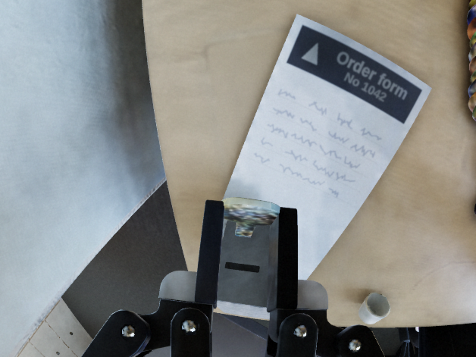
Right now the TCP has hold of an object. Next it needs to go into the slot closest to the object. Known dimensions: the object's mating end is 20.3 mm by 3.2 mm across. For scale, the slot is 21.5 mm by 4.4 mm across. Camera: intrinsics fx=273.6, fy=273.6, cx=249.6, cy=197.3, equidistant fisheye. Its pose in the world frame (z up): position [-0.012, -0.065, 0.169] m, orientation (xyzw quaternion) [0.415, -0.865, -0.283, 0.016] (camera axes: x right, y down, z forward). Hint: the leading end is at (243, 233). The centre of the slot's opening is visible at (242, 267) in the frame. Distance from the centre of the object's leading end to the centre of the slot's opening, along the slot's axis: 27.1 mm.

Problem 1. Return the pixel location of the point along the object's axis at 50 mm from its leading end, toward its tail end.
(252, 206)
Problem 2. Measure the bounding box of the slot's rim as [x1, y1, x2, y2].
[224, 261, 260, 272]
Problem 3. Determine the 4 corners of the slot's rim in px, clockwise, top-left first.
(225, 261), (260, 266), (258, 272), (224, 268)
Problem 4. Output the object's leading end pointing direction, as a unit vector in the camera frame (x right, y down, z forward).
[-0.09, 0.33, 0.94]
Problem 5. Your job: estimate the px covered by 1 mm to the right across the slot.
1.6
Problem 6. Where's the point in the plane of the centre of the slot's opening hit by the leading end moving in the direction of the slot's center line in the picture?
(249, 253)
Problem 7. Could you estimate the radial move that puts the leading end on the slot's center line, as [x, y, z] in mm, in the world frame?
[-1.5, 4.9, 8.9]
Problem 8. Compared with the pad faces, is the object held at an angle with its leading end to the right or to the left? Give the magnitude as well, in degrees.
0°
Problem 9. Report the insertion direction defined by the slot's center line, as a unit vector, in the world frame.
[-0.69, 0.58, -0.44]
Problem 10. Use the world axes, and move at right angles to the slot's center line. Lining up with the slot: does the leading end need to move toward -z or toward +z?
+z
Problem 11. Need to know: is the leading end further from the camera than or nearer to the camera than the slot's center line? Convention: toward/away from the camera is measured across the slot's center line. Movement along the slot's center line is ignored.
Further
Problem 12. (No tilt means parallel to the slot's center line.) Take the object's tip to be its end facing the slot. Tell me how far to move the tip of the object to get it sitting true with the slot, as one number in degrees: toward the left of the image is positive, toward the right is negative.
-6°
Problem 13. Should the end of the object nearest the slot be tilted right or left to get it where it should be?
right
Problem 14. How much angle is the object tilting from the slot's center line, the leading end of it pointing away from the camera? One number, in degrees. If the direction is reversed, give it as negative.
18
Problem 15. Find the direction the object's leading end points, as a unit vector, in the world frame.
[-0.42, 0.68, -0.61]
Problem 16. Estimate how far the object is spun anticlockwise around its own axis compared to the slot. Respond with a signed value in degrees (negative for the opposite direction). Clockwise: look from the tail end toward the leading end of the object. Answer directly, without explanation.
3
